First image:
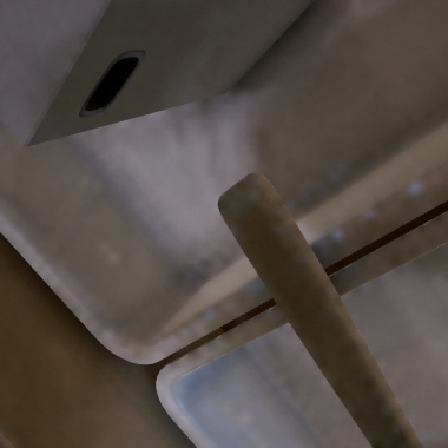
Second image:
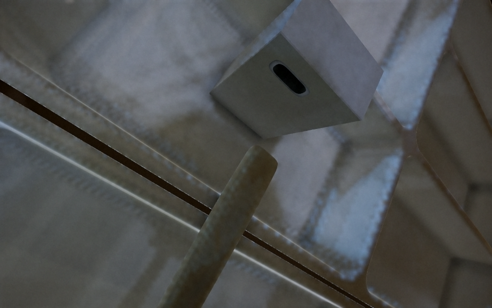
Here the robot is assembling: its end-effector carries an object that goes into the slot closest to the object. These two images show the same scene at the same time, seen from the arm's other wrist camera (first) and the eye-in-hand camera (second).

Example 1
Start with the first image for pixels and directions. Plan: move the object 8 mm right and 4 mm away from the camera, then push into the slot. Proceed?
Not yet. That move goes the wrong way. Tilt the object's back end 5° right, pivoting on its leading end. Shift the object 8 mm left and 4 mm away from the camera. Then push it straight in.
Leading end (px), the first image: (235, 184)
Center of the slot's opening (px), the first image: (111, 85)
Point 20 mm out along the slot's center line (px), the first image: (172, 165)
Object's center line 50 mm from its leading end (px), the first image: (351, 371)
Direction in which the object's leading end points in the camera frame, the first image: [-0.51, -0.84, -0.16]
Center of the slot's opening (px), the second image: (289, 79)
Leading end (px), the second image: (266, 152)
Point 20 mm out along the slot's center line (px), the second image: (267, 116)
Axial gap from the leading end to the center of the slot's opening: 31 mm
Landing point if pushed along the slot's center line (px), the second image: (299, 95)
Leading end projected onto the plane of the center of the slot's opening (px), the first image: (140, 55)
